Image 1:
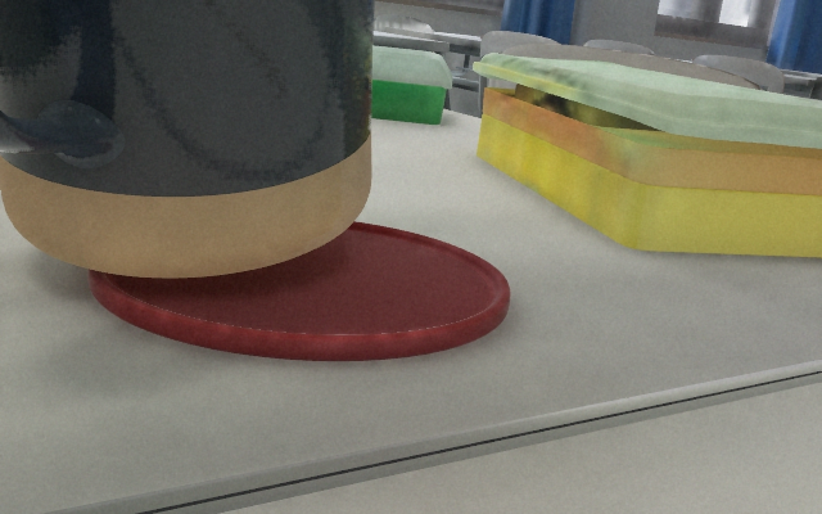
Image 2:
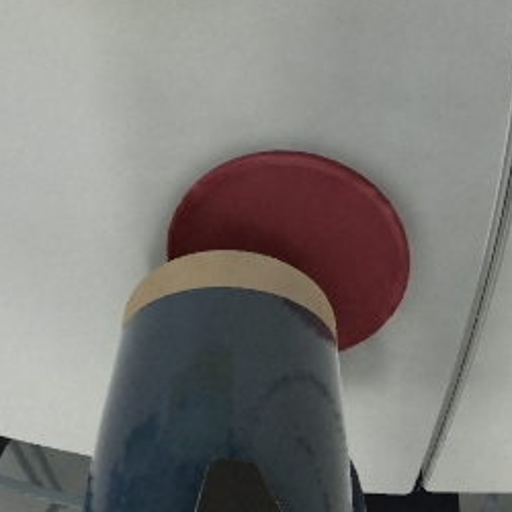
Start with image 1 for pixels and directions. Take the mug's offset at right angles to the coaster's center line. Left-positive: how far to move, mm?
-24.6 mm
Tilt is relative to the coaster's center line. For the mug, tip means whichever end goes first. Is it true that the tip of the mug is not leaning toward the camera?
Yes
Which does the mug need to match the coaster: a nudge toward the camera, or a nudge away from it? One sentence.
It needs a nudge toward the camera.
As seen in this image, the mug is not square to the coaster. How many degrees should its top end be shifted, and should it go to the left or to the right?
5 degrees, to the right
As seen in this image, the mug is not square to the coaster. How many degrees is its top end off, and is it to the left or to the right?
5 degrees, to the left
